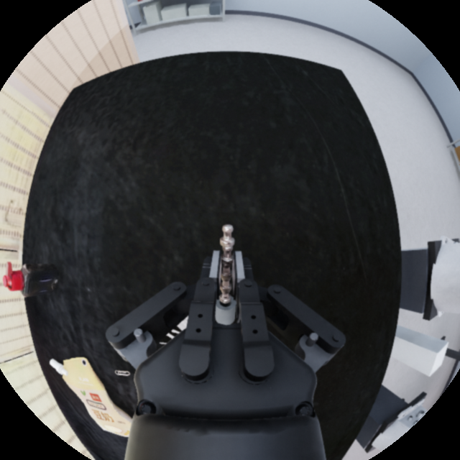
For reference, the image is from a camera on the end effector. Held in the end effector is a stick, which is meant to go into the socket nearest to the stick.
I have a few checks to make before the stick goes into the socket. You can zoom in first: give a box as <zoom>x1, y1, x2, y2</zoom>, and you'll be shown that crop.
<zoom>170, 240, 270, 340</zoom>
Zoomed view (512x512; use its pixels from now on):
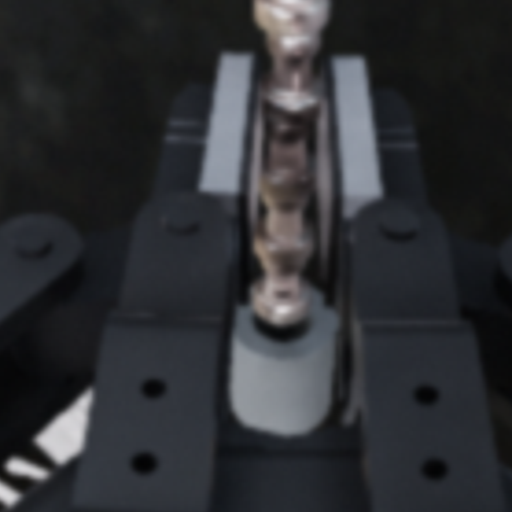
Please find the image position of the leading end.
(281, 306)
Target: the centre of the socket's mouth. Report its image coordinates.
(283, 318)
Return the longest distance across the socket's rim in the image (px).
61 px
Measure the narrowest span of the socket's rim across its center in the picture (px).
46 px
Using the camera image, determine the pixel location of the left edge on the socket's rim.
(252, 317)
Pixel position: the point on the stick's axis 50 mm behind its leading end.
(288, 100)
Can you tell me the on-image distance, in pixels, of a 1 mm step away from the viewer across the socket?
3.7
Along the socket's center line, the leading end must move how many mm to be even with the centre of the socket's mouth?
5.7 mm
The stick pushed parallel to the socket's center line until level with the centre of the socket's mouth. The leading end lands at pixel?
(281, 324)
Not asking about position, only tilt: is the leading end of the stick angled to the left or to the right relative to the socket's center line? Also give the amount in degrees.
left, 0.2°
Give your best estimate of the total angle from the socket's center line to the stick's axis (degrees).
1.1°
